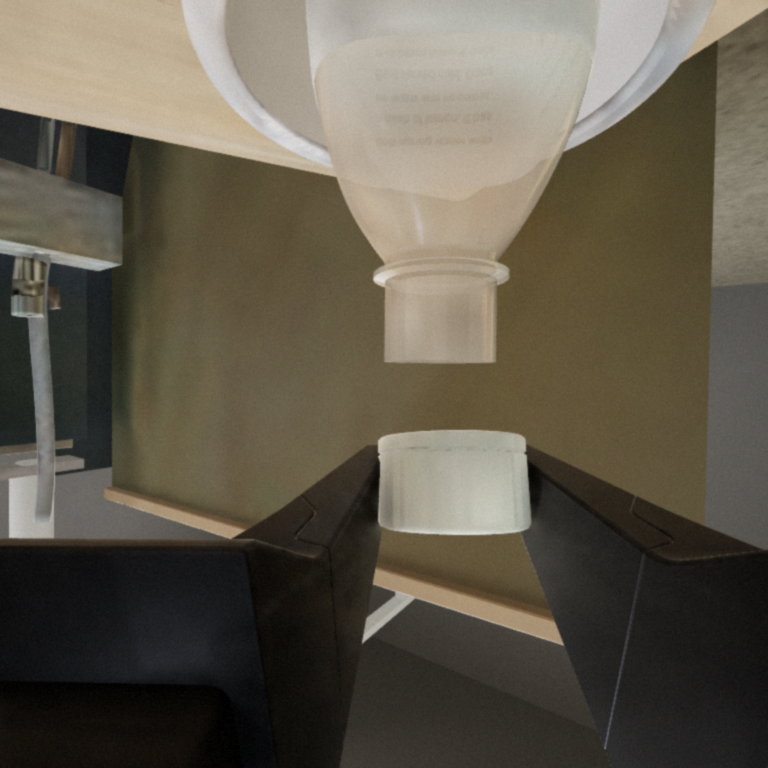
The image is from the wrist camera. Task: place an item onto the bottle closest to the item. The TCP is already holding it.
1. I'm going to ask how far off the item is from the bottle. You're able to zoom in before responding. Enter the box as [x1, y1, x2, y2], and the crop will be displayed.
[340, 320, 590, 570]
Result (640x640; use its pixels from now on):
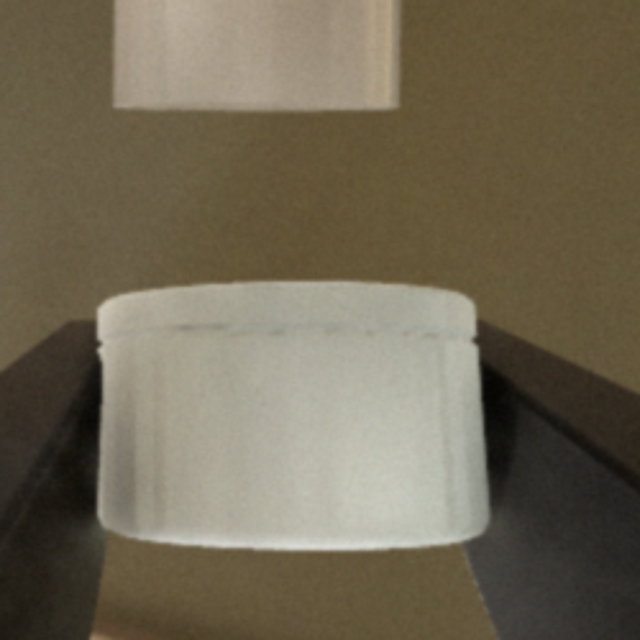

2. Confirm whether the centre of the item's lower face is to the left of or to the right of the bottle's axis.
right

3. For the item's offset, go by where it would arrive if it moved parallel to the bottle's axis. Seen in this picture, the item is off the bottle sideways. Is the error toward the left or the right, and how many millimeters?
Toward the right, 3 mm

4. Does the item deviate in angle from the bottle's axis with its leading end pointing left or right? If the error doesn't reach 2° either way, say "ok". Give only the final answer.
left

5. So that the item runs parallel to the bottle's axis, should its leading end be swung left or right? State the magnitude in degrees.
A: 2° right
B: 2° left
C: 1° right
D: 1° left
A

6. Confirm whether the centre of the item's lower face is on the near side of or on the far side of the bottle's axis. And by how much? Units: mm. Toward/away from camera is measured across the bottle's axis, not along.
Hard to tell from this view: somewhere between 20 mm to the near side and 7 mm to the far side. I'd look again from closer, or from another side.

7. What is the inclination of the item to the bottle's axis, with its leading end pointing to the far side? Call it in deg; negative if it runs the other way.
+14

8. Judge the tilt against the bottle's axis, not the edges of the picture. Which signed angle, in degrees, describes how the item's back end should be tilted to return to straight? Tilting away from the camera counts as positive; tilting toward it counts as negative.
+14°

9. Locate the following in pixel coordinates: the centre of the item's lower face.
(281, 304)

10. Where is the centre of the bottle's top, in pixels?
(254, 107)

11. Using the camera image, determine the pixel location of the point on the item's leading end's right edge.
(471, 302)

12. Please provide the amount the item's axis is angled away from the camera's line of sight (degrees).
84

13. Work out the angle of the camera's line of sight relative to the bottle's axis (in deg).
88

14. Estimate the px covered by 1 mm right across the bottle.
11.4

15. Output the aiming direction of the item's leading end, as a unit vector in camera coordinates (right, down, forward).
[0.00, -0.97, 0.23]

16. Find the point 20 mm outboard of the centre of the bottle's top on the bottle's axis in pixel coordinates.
(251, 333)

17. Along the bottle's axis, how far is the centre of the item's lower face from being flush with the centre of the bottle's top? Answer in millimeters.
17 mm

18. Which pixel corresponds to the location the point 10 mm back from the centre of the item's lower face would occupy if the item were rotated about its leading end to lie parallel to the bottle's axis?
(279, 417)

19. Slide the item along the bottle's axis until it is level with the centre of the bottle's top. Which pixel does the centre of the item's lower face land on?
(284, 108)

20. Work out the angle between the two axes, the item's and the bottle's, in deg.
14

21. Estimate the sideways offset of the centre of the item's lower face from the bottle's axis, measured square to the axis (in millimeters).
3
